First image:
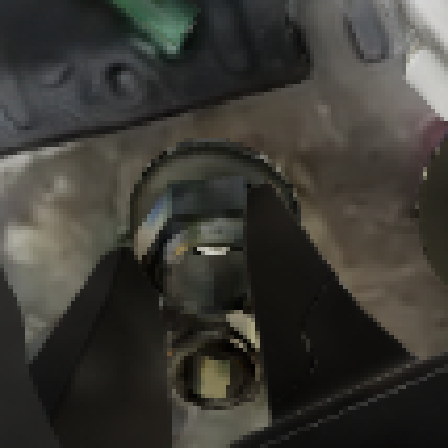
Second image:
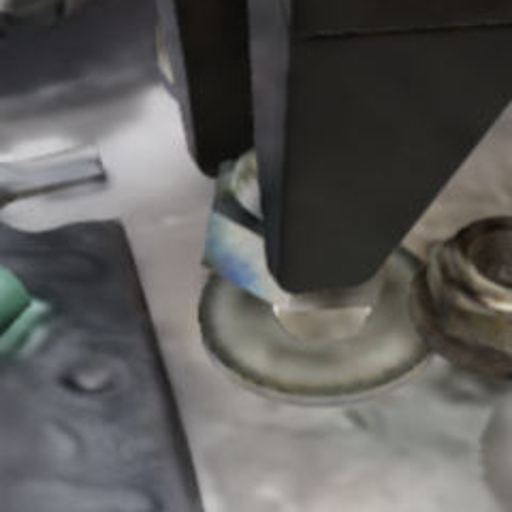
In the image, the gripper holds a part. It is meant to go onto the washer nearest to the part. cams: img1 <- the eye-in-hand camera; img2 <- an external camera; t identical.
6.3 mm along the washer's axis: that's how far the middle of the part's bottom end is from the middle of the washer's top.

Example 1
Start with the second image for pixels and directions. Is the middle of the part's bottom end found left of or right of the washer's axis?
Left
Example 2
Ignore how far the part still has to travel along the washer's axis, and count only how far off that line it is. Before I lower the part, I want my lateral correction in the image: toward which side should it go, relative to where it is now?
The right.
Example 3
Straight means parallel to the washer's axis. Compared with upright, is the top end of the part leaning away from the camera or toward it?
away
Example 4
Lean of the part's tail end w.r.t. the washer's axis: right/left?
Right
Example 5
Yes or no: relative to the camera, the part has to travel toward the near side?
Yes
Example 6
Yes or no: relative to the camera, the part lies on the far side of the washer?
Yes
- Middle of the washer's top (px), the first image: (213, 225)
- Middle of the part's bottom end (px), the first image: (209, 227)
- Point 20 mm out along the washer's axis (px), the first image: (192, 300)
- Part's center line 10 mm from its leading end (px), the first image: (213, 278)
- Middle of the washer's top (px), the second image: (321, 305)
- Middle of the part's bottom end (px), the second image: (290, 260)
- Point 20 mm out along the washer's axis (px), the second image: (318, 162)
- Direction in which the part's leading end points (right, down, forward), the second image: [-0.25, 0.72, 0.65]
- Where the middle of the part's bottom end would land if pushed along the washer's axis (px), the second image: (292, 303)
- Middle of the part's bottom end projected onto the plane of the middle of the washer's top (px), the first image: (215, 206)
